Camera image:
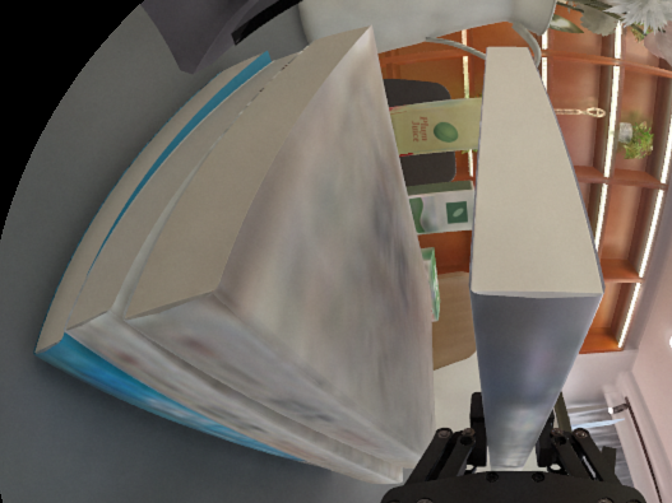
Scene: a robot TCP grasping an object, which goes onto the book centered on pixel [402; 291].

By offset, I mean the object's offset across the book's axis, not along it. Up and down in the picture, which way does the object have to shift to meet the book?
Up
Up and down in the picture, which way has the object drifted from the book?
Down
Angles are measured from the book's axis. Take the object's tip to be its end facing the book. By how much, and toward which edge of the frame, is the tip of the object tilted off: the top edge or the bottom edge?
4° toward the top edge
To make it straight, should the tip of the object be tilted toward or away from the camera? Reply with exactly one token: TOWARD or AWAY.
TOWARD
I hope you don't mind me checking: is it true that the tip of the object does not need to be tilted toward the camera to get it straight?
No
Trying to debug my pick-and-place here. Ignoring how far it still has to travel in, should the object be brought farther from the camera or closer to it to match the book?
Closer
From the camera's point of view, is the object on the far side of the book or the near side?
The far side
